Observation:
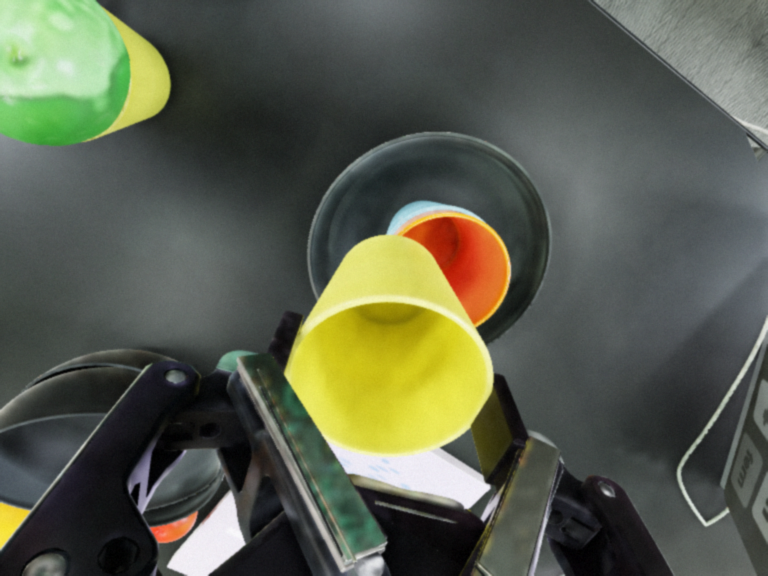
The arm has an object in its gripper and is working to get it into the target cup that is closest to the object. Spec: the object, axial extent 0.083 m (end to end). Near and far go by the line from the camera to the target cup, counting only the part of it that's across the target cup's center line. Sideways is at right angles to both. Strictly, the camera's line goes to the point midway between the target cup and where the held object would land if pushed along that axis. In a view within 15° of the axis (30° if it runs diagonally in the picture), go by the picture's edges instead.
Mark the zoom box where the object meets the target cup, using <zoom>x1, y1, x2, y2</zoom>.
<zoom>120, 20, 580, 480</zoom>
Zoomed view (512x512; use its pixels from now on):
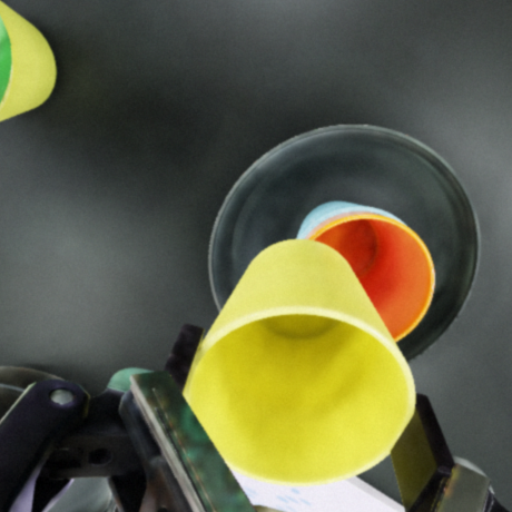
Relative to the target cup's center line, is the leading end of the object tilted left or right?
Right
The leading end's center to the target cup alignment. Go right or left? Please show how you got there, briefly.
Leading end at [299, 290], target cup at [362, 287]
Gap along the axis ≈ 17.9 mm
Pushed straight in, it lands at [297, 278]
Its miss has a component of 57.6 px left
Scale that way ≈ 1.91 px/mm
Offset = 57.6 / 1.91 = 30.2 mm
Answer: Right
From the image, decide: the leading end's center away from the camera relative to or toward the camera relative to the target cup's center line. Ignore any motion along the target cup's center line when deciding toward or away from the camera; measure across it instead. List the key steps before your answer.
Leading end at [299, 290], target cup at [362, 287]
Gap along the axis ≈ 17.9 mm
Pushed straight in, it lands at [297, 278]
Its miss has a component of 31.3 px toward the camera
Scale that way ≈ 1.78 px/mm
Offset = 31.3 / 1.78 = 17.6 mm
Answer: Toward
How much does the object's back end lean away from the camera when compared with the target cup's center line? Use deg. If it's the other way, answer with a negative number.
6
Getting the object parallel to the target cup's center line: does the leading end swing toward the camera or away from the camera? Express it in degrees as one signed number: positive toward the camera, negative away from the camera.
-6
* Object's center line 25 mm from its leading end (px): [299, 317]
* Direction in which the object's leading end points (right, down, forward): [0.01, -0.49, 0.87]
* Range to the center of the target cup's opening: 25.7 cm
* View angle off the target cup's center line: 23 degrees
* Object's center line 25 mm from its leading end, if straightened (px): [303, 310]
